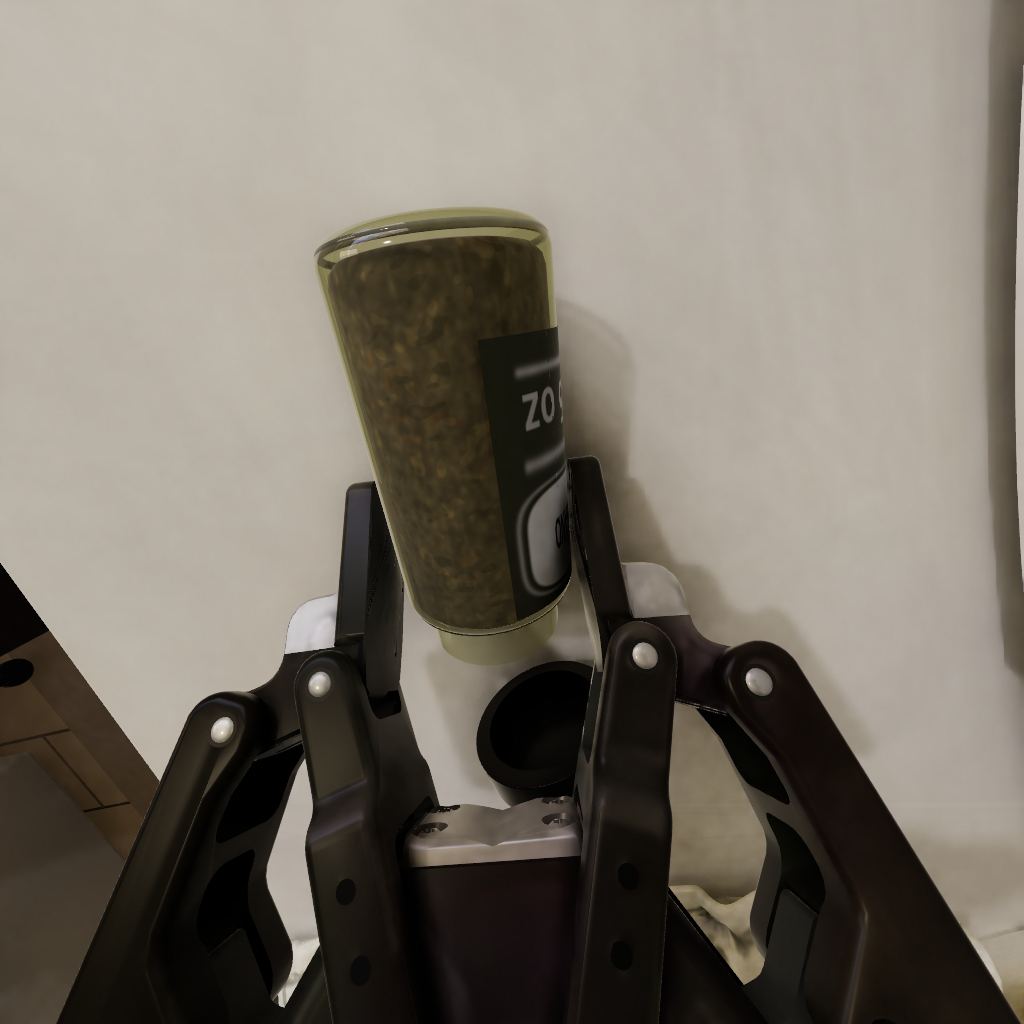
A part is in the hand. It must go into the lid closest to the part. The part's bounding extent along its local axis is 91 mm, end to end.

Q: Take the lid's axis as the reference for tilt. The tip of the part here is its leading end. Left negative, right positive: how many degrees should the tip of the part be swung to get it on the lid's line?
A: 13°

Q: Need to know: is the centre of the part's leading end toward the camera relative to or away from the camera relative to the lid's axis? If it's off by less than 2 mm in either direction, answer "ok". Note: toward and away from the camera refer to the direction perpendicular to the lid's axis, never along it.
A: away

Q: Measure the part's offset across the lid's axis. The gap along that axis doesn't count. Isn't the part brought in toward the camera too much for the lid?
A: No

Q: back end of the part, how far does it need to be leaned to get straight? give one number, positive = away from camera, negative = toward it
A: +13°

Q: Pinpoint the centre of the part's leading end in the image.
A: x=497, y=617

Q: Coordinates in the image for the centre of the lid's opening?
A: x=543, y=714

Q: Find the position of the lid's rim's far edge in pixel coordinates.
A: x=526, y=679

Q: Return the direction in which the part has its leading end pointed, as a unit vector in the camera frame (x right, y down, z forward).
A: [0.12, 0.89, 0.44]

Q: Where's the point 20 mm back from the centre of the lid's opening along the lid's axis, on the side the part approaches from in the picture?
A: x=517, y=663

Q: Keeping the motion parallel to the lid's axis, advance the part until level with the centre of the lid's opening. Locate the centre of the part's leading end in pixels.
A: x=540, y=706

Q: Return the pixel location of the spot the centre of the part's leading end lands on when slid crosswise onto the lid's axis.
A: x=498, y=623
